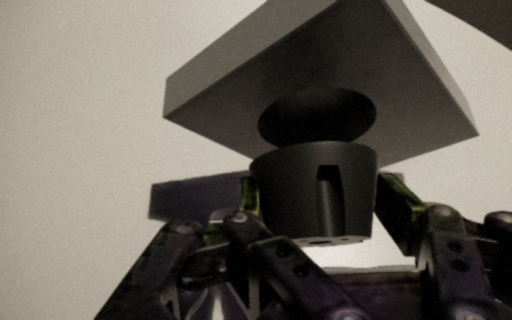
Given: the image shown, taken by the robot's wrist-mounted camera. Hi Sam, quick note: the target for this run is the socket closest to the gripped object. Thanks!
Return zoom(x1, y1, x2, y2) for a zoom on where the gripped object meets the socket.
zoom(180, 0, 450, 270)
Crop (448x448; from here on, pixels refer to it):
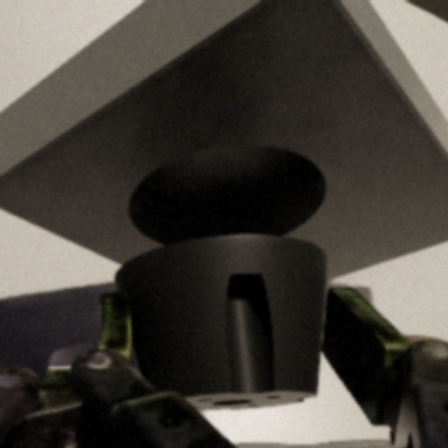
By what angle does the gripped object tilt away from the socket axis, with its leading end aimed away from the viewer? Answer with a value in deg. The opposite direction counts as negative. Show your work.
If it were straight, the gripped object would be seen about 65° from end-on
It's seen about 72° from end-on
Its back end leans 72 - 65 = 7° away from the viewer, so its leading end points toward the viewer
Final answer: -7
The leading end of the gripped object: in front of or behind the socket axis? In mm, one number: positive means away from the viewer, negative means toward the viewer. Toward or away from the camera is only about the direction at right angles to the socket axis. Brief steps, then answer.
Leading end at [218, 274], socket at [225, 205]
Gap along the axis ≈ 28.7 mm
Pushed straight in, it lands at [209, 194]
Its miss has a component of 13.8 px toward the viewer
Scale that way ≈ 1.63 px/mm
Offset = 13.8 / 1.63 = 8.5 mm
Final answer: -8.5
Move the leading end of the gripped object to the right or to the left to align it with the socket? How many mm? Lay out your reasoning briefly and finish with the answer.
Leading end at [218, 274], socket at [225, 205]
Gap along the axis ≈ 28.7 mm
Pushed straight in, it lands at [209, 194]
Its miss has a component of 14.2 px to the left
Scale that way ≈ 3.1 px/mm
Offset = 14.2 / 3.1 = 4.6 mm
Final answer: 4.6 mm right
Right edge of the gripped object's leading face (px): [327, 263]
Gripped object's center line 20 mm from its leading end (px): [225, 339]
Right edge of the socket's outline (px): [325, 192]
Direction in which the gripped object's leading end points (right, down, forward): [-0.05, -0.94, 0.33]
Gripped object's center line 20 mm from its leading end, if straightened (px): [226, 337]
